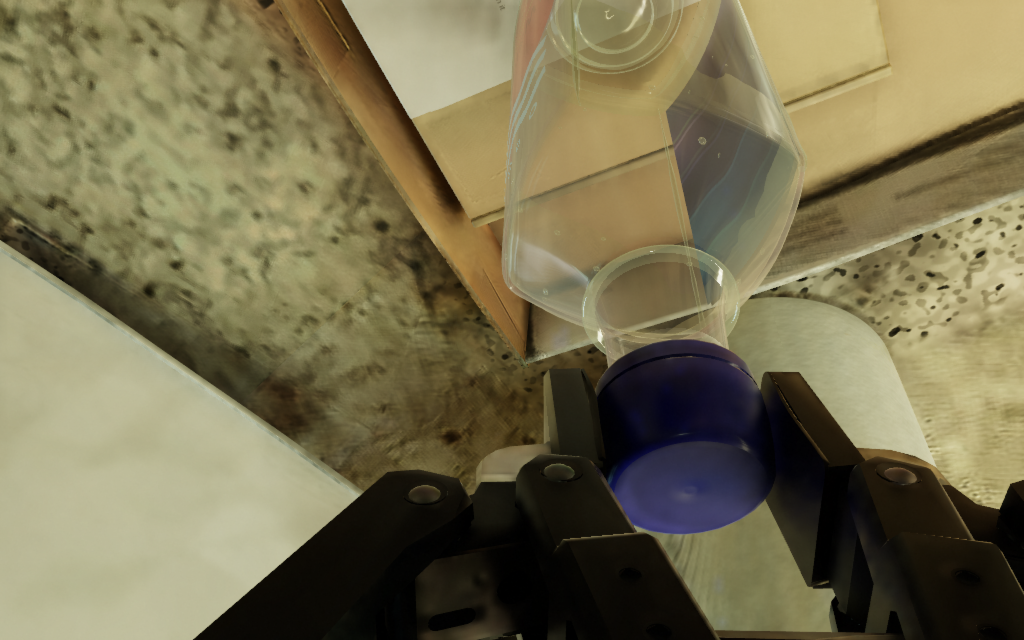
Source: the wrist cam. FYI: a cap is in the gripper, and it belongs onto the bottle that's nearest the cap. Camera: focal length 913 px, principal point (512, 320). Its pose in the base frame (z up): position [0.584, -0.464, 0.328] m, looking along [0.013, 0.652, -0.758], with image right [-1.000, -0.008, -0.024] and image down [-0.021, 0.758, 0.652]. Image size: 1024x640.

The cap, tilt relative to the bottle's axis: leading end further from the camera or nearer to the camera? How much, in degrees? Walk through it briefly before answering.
If it were straight, the cap would be seen about 46° from end-on
It's seen about 48° from end-on
Its tail end leans 48 - 46 = 2° further from the camera, so its leading end points nearer to the camera
=> 2 degrees nearer

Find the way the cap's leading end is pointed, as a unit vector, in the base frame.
[0.03, -0.04, -1.00]

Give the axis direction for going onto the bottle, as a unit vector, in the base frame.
[0.00, 0.00, -1.00]

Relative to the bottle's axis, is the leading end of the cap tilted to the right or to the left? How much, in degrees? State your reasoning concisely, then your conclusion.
Leading end at (672, 394)
20 mm back along its center line: (688, 481)
If it were straight, that would be at (685, 479)
The difference has a component of 2.4 px to the right
At about 6.01 px/mm, that's 2.4 / 6.01 = 0.4 mm
Its tail end leans asin(0.4 / 20) = 1° that way, so its leading end points to the left
=> 1 degree left

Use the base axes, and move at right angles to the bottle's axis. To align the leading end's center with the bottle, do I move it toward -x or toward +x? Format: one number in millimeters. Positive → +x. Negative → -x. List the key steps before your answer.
Move to the right ≈ 0.1 mm, along [-0.97, -0.23, 0.00]
Move further from the camera ≈ -0.7 mm, along [-0.23, 0.97, 0.00]
x: 0.1 × -0.97 + -0.7 × -0.23 = 0.1 mm
=> 0.1

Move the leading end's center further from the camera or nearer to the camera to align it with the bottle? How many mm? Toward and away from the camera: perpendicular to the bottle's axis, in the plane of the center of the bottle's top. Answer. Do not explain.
0.7 mm nearer

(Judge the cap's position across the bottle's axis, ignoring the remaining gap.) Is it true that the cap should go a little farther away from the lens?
No

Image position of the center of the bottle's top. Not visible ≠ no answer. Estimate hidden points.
(670, 373)

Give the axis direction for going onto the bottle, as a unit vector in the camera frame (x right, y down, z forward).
[0.02, -0.65, 0.76]

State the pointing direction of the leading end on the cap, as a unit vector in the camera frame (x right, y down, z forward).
[0.00, -0.68, 0.73]

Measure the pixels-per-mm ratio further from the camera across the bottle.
3.8

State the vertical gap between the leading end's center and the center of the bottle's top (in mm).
4.7

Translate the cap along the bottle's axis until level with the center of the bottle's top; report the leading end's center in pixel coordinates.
(670, 376)
